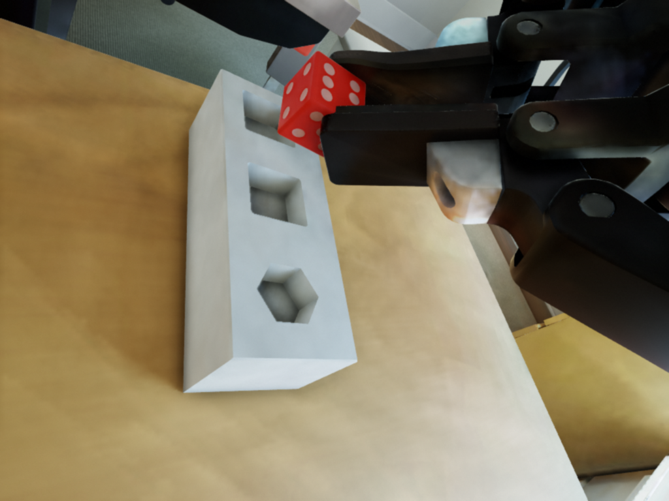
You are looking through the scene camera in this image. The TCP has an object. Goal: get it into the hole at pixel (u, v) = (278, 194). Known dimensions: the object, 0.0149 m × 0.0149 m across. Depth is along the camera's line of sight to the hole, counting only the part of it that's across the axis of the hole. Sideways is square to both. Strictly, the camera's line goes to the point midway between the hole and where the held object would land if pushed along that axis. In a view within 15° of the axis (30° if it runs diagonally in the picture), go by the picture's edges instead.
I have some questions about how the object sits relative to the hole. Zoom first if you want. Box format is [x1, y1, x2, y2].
[150, 0, 400, 250]
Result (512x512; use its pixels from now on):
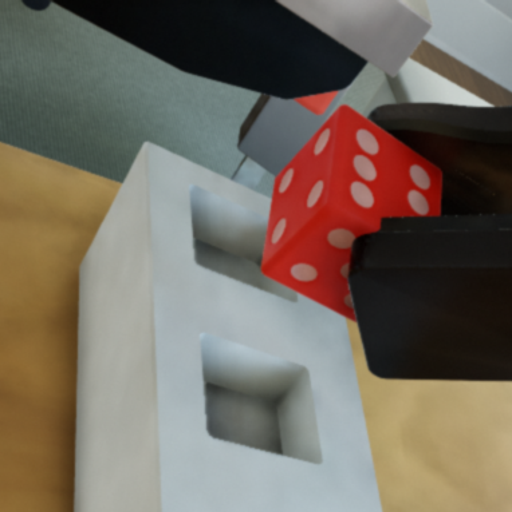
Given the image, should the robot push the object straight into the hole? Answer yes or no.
No. Swing the object's upper end 7° left and 11° to the far side, pivoting on its bottom. Twist it 7° counterclockwise, as seen from its upper end. Move the object 6.3 mm right and 9.0 mm to the near side. Then slide it straight in.
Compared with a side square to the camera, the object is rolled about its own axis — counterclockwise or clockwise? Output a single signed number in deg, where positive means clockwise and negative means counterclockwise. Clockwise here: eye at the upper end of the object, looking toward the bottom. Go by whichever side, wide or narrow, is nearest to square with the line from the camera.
-30
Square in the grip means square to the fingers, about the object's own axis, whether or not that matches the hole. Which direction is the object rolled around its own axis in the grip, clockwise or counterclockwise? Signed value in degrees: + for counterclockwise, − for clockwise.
1
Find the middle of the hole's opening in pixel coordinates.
(262, 398)
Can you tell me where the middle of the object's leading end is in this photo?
(317, 253)
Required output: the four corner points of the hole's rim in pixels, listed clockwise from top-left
(199, 330), (308, 367), (323, 465), (207, 436)
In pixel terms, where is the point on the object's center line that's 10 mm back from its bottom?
(365, 209)
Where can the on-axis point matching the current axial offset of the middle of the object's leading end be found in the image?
(331, 320)
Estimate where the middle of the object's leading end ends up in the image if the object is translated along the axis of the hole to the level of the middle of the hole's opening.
(252, 334)
